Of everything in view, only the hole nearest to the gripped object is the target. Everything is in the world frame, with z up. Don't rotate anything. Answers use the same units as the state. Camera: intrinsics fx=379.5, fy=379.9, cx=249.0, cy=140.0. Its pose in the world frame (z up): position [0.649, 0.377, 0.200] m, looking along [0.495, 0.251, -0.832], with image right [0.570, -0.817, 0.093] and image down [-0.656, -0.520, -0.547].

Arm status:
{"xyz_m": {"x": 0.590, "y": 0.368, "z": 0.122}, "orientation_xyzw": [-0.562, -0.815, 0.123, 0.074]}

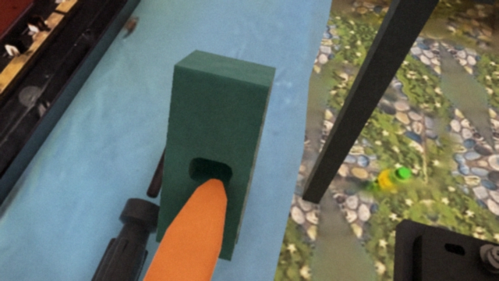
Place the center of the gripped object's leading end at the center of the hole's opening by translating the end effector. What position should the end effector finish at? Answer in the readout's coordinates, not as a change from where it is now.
{"x": 0.591, "y": 0.372, "z": 0.125}

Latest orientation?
[-0.562, -0.815, 0.123, 0.074]

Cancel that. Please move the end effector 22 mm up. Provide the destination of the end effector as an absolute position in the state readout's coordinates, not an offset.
{"x": 0.590, "y": 0.368, "z": 0.144}
